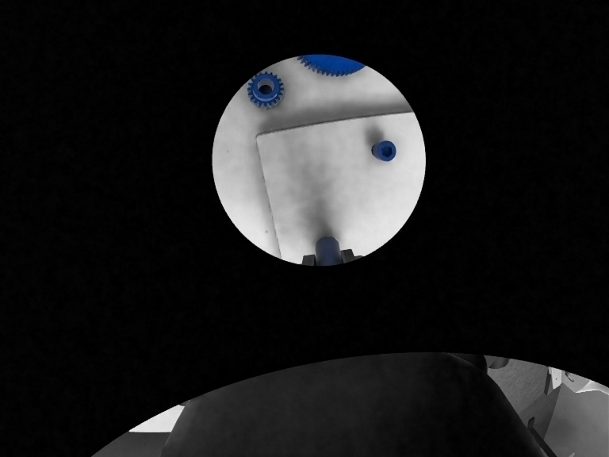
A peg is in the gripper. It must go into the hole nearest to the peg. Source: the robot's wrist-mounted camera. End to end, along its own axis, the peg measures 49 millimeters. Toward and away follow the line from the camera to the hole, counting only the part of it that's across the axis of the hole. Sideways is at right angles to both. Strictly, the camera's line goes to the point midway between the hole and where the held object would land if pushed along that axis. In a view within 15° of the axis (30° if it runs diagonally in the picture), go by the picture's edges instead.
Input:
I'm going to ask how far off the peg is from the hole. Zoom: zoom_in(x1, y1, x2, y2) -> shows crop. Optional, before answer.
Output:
zoom_in(280, 190, 380, 290)
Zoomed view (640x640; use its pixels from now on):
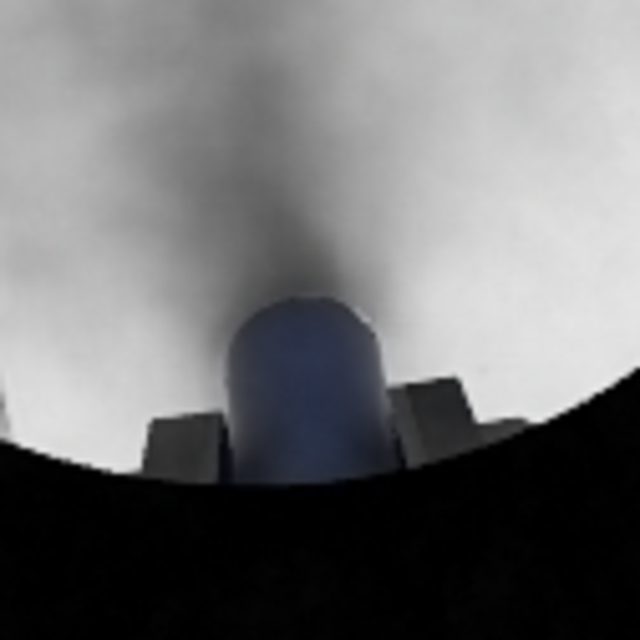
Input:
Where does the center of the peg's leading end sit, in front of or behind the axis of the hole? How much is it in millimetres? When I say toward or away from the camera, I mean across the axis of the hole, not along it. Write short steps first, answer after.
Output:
Leading end at [303, 364], hole at [304, 372]
Gap along the axis ≈ 2.7 mm
Pushed straight in, it lands at [297, 355]
Its miss has a component of 18.2 px toward the viewer
Scale that way ≈ 8.64 px/mm
Offset = 18.2 / 8.64 = 2.1 mm
Answer: 2.1 mm in front
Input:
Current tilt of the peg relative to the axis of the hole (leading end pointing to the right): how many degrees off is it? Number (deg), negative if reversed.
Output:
12
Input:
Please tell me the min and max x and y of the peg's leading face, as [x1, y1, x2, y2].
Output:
[225, 295, 381, 429]
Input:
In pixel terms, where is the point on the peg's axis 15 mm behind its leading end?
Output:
[312, 442]
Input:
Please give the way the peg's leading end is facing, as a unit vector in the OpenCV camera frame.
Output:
[0.01, -0.45, 0.89]
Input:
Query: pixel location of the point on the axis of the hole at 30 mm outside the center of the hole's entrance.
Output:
[376, 490]
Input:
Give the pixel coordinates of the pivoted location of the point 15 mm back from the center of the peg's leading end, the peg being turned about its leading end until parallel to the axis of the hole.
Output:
[337, 419]
